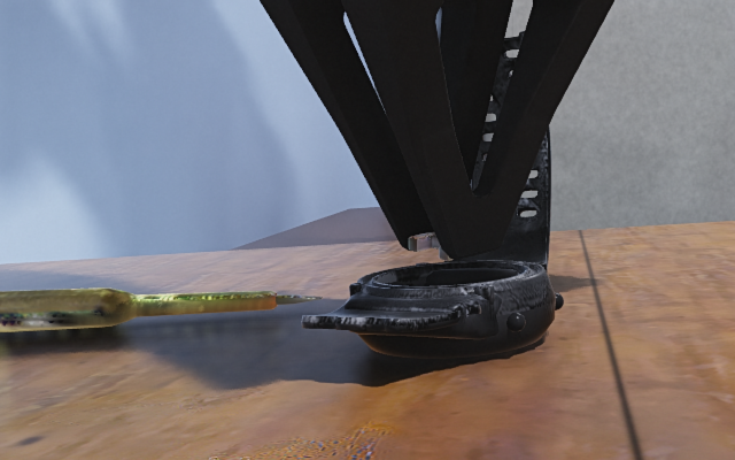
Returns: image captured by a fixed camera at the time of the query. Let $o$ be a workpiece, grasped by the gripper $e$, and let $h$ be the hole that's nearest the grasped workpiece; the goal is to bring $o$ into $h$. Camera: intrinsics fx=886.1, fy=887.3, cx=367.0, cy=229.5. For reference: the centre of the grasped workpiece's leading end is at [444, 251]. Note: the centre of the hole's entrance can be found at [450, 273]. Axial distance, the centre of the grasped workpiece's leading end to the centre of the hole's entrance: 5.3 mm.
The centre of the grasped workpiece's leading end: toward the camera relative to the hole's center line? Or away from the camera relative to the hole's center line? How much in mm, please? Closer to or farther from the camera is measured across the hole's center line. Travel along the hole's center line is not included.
away, 1.5 mm
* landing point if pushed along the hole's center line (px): [446, 273]

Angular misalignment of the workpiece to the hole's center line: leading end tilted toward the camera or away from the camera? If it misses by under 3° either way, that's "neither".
away

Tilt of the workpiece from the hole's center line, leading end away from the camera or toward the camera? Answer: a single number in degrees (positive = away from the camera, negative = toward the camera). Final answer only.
8

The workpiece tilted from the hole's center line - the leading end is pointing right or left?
left
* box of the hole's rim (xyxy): [375, 262, 525, 286]
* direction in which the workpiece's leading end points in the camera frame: [0.01, 0.97, 0.24]
